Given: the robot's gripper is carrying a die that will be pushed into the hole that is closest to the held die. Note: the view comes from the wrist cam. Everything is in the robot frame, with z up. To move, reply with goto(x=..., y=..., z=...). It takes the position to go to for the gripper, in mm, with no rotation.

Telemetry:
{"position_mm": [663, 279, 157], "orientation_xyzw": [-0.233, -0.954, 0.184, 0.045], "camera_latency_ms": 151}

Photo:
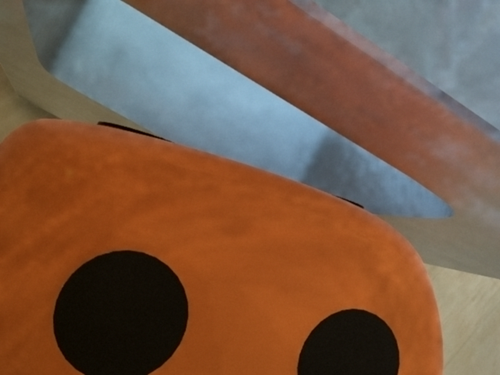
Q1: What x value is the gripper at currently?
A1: 663 mm
